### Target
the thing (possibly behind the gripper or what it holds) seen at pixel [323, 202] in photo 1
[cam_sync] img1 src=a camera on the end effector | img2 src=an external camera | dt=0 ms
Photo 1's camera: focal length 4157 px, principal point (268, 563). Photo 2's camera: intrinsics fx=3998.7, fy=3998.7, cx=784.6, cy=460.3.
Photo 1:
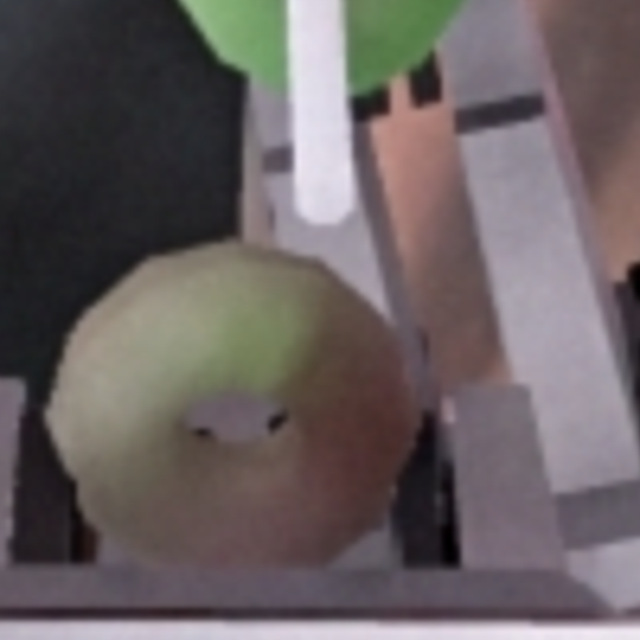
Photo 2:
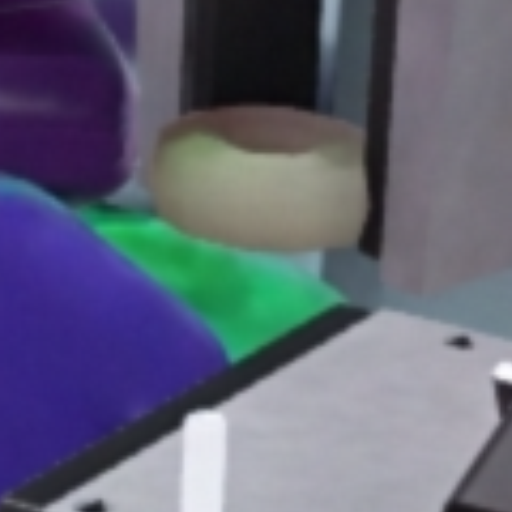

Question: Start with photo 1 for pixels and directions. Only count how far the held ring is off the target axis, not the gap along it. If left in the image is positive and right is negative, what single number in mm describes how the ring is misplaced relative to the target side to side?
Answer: +4.6 mm
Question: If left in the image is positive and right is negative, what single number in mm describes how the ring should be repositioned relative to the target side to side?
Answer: -4.6 mm
